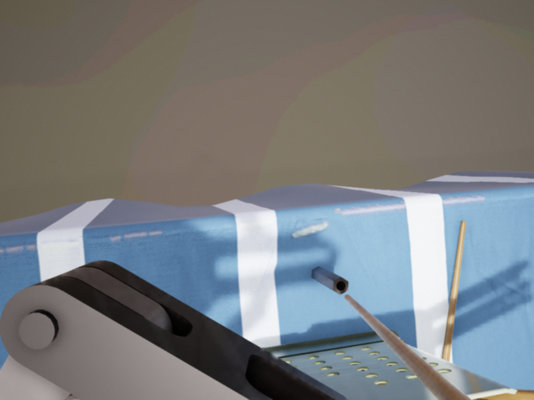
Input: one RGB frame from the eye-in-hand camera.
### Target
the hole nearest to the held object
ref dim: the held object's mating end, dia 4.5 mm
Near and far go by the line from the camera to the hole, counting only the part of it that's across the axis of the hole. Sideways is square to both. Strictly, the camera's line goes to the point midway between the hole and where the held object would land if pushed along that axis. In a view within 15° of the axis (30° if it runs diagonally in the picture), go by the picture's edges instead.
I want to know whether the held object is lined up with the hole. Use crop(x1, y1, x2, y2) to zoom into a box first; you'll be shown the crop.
crop(310, 230, 410, 330)
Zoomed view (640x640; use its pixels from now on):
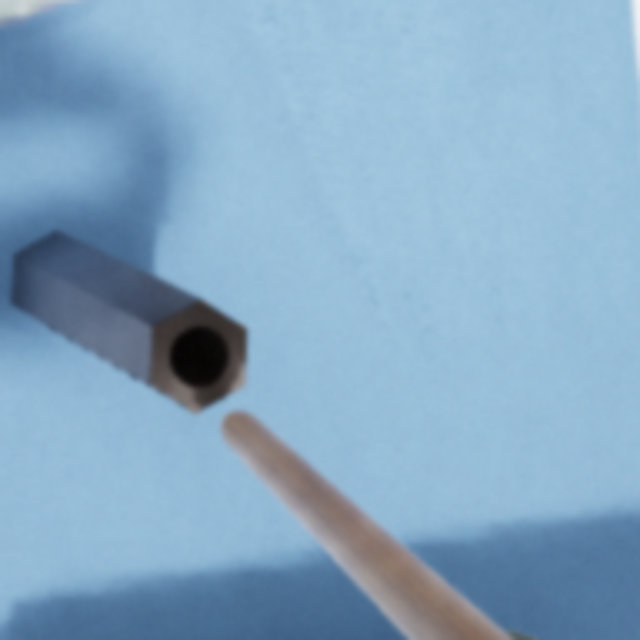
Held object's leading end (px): (234, 424)
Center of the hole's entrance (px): (199, 356)
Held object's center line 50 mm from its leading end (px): (362, 547)
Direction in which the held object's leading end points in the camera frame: [-0.06, -0.02, 1.00]
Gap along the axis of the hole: 13.1 mm
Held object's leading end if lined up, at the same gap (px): (241, 379)
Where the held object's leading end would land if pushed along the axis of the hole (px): (192, 400)
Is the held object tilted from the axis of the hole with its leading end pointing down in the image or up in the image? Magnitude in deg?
Up, 4°
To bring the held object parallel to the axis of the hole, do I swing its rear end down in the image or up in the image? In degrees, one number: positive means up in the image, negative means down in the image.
4
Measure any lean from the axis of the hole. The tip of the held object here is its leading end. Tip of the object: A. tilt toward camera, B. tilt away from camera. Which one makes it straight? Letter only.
A
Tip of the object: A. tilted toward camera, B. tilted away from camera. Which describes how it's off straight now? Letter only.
B
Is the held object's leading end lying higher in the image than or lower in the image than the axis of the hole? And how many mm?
Lower, 4.2 mm
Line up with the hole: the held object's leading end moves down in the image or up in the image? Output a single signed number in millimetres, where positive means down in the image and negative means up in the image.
-4.2
